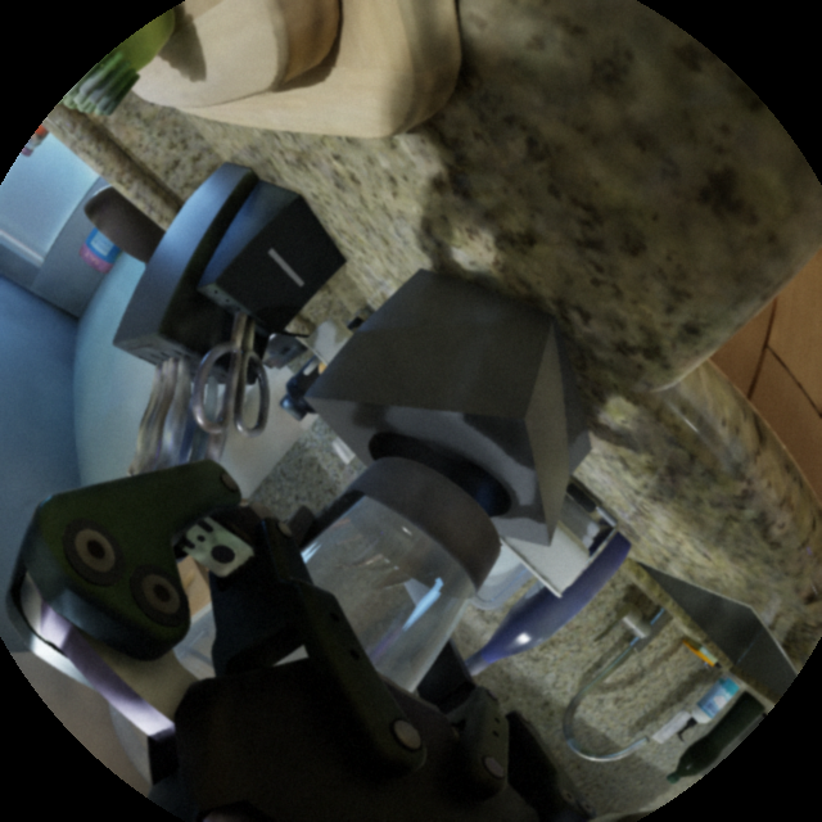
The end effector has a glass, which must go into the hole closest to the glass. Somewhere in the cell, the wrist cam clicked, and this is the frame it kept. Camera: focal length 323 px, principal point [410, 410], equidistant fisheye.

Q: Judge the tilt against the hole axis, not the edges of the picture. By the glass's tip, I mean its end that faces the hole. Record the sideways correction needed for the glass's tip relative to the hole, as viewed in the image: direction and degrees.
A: Left, 12°

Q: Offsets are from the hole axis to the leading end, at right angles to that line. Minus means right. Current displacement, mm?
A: -5 mm

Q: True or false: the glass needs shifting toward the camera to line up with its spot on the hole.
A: False

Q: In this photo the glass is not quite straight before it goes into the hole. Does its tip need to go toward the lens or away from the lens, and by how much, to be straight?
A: Toward the lens, 9°

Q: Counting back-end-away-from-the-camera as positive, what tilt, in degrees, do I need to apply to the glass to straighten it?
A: 9 degrees
